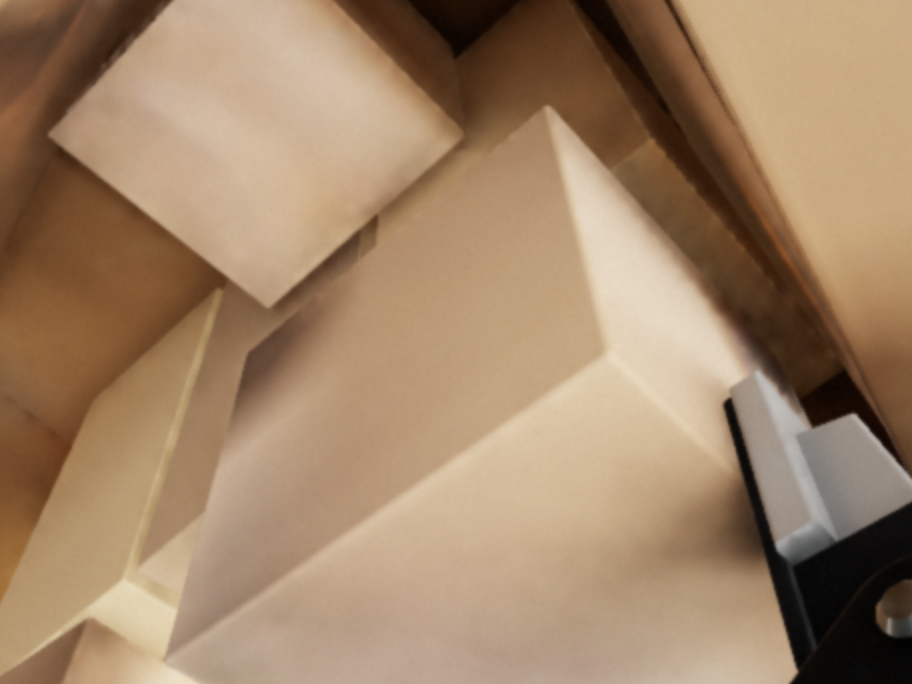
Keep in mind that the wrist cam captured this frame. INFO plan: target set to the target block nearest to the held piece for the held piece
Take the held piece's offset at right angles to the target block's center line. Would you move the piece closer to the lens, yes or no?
No
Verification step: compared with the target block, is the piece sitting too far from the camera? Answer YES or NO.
NO
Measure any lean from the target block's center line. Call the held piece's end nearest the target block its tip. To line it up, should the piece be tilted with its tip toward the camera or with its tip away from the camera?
Tilt it 2° with its tip away from the camera.
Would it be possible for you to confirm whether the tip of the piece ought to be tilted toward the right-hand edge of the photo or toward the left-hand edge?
It ought to be tilted toward the left-hand edge.
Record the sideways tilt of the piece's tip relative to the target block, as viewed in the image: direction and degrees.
Right, 2°
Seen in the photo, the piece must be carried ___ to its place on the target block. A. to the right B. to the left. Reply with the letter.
A
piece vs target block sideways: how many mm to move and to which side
14.3 mm, right
